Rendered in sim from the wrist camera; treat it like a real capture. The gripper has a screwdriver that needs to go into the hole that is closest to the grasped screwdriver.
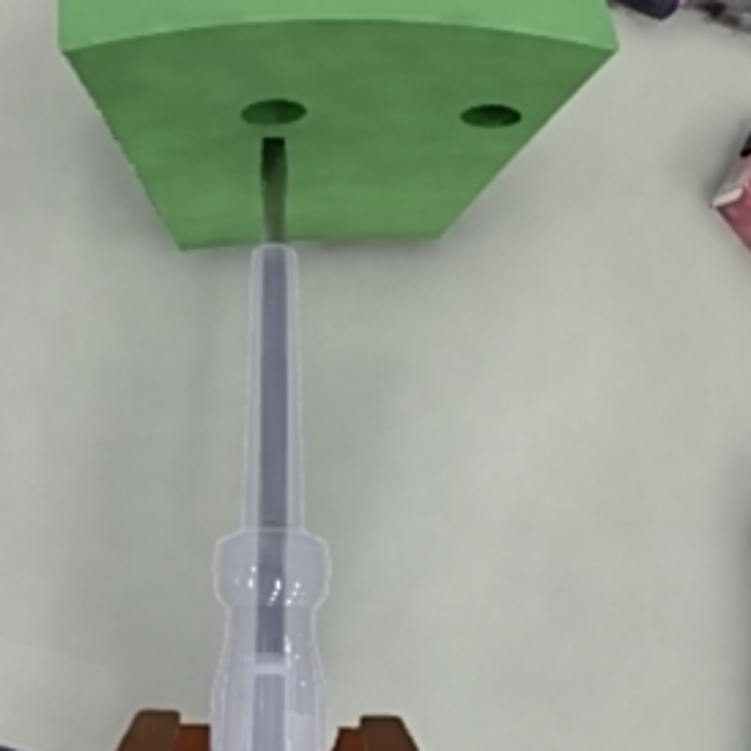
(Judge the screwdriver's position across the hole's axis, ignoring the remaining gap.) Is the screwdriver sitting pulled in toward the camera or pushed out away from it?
Pushed out away from the camera, 5 mm.
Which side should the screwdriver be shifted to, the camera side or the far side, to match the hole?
The camera side, 5 mm.
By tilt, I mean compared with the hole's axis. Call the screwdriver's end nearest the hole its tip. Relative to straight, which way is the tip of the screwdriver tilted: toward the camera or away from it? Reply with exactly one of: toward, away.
away
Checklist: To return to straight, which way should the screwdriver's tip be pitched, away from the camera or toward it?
The tip should be pitched 23.1° toward the camera.
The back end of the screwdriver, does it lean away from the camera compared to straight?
No
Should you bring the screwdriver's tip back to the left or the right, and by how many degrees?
The left, 3.6°
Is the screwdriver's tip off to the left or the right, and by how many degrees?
The right, 3.6°
